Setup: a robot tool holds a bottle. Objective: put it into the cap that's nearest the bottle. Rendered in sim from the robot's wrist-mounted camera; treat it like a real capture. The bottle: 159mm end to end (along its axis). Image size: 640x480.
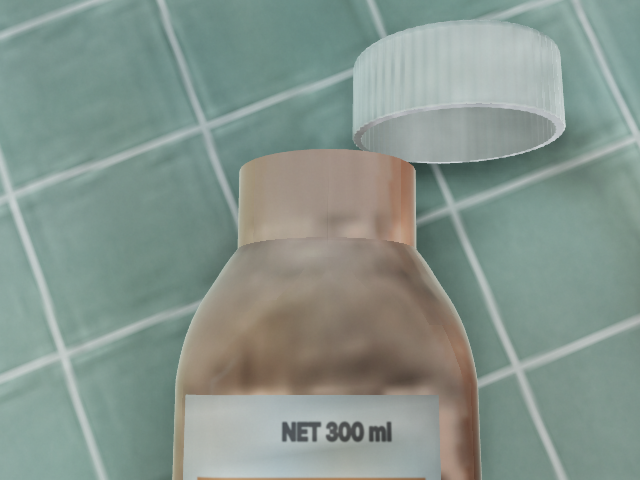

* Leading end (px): (327, 173)
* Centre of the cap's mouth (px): (456, 138)
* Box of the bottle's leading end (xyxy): [240, 148, 414, 193]
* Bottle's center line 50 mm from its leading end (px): (326, 434)
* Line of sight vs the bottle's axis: 75°
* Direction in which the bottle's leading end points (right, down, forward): [0.01, -0.99, 0.16]
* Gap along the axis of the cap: 7.1 mm
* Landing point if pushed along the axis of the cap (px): (327, 139)
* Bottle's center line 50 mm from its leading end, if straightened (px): (327, 433)

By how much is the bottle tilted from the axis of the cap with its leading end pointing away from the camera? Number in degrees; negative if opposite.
1

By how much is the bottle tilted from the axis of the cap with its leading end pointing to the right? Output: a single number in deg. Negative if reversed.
0
